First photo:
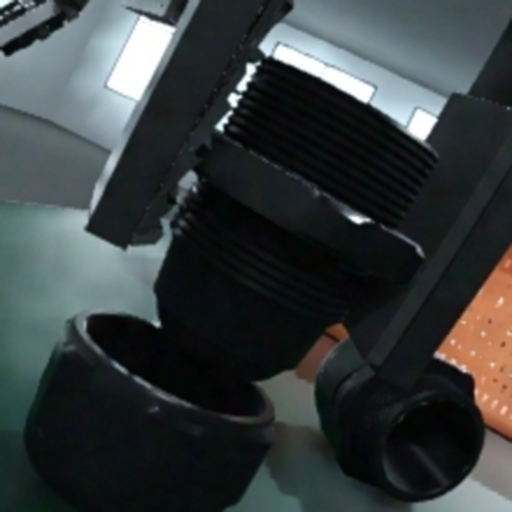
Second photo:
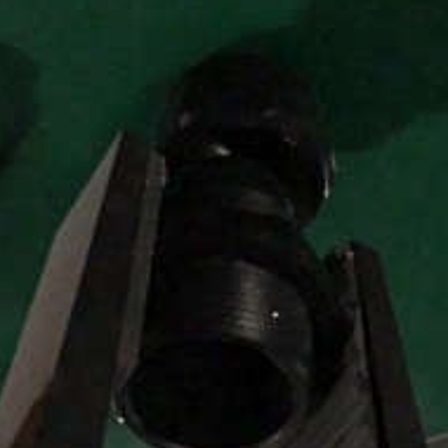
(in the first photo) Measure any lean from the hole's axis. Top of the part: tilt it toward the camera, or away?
Away

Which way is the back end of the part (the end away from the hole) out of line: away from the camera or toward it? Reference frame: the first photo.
Toward it

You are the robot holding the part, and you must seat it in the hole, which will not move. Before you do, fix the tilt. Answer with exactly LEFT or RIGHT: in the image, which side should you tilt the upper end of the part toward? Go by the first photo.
LEFT

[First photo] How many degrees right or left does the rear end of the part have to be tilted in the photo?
3° left.

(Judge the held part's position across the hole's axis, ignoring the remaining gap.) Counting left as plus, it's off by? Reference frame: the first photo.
-4.3 mm

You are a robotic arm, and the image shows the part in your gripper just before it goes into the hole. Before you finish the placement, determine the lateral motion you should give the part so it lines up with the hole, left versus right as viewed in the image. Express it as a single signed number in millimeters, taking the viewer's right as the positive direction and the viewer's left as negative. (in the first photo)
-4.3 mm
